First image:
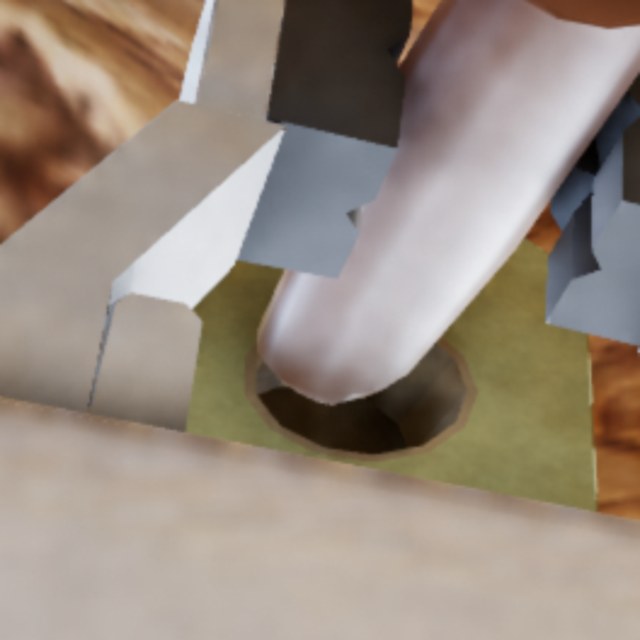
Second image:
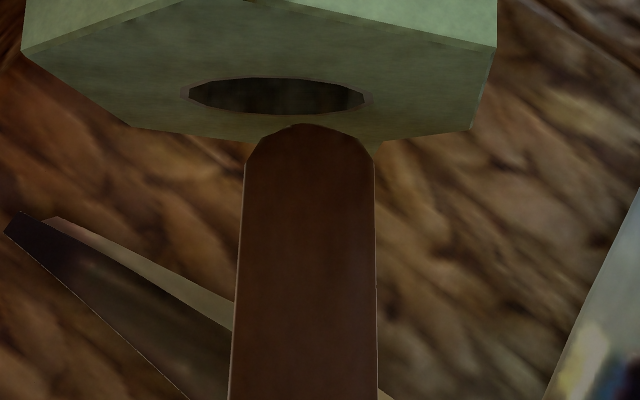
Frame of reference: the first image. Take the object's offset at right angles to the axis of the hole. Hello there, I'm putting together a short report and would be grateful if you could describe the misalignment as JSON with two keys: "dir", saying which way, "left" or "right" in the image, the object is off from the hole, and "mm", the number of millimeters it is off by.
{"dir": "left", "mm": 4.7}

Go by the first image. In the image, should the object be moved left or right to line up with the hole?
Right

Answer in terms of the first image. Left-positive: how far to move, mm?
-4.7 mm

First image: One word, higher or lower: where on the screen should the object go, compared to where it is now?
lower

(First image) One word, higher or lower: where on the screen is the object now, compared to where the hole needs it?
higher

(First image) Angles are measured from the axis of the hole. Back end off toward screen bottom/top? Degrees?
Toward screen bottom, 2°
